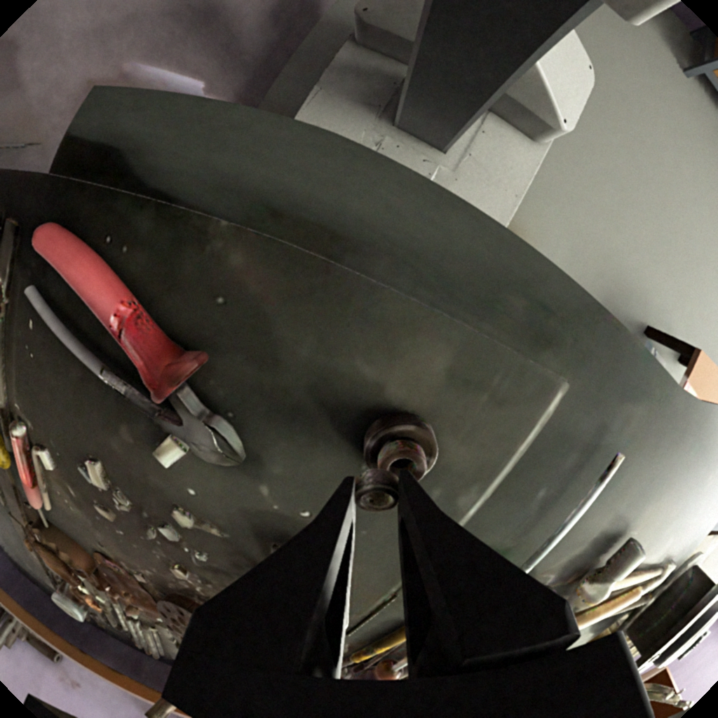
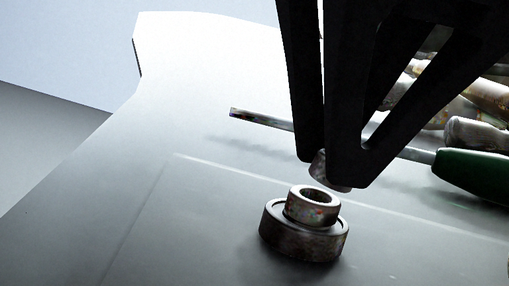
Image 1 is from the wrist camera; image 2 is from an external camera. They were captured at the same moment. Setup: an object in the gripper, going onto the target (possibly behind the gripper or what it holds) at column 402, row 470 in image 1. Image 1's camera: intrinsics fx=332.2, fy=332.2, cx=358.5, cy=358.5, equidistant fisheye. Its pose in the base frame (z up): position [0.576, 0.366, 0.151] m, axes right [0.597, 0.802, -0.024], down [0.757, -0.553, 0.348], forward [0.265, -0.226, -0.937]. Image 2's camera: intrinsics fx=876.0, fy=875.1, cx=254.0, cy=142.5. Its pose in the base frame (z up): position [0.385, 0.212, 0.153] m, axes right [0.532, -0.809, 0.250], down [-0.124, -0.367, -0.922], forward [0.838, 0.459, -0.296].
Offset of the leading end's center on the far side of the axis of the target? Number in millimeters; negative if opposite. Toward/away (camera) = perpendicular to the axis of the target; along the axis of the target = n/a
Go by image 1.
-3.9
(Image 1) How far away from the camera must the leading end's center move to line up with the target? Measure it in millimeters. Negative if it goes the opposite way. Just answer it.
3.9
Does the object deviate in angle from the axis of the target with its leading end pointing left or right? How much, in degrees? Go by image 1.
2 degrees right
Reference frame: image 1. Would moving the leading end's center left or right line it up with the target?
Right
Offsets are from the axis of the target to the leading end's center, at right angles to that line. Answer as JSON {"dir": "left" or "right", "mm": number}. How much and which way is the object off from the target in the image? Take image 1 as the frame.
{"dir": "left", "mm": 10.0}
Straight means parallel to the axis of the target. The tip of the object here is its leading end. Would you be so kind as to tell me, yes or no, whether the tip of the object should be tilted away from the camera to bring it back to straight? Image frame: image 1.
Yes
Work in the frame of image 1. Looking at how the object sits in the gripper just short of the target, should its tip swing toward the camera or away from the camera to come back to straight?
Its tip should swing 11° away from the camera.
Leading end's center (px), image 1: (376,480)
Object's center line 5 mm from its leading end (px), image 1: (376,492)
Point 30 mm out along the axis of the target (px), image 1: (410,528)
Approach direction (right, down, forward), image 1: [0.02, -0.35, 0.94]
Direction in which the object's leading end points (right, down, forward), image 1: [0.04, -0.53, 0.85]
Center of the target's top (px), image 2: (315,195)
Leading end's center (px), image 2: (328,182)
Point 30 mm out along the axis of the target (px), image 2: (339,115)
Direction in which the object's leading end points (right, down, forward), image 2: [-0.43, 0.88, 0.22]
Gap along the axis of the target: 9.4 mm
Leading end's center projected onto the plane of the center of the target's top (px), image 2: (320,207)
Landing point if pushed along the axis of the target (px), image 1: (376,464)
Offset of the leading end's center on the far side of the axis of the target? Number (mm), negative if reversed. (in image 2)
-10.4
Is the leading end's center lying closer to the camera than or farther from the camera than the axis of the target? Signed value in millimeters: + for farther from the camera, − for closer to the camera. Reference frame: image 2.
-10.4
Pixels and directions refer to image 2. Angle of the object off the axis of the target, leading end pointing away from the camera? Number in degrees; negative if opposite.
-5
